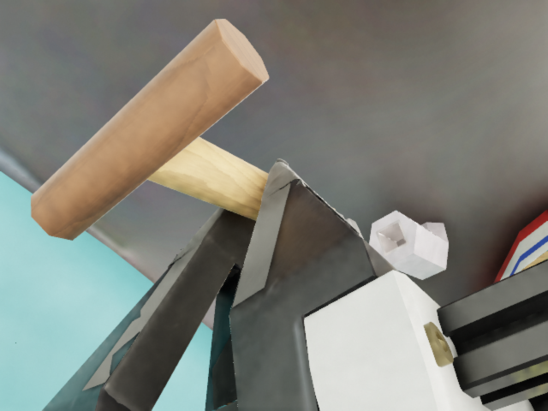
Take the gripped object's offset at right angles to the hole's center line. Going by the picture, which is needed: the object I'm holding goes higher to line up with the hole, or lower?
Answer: higher
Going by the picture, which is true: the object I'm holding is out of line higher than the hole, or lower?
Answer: lower
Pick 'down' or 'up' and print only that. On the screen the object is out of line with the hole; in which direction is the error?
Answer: down
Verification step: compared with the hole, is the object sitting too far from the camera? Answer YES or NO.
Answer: NO
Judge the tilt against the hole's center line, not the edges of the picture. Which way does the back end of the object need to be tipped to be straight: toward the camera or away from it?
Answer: The back end needs to be tipped away from the camera.
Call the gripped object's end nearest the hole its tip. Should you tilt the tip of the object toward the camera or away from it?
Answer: toward
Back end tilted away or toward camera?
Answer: toward
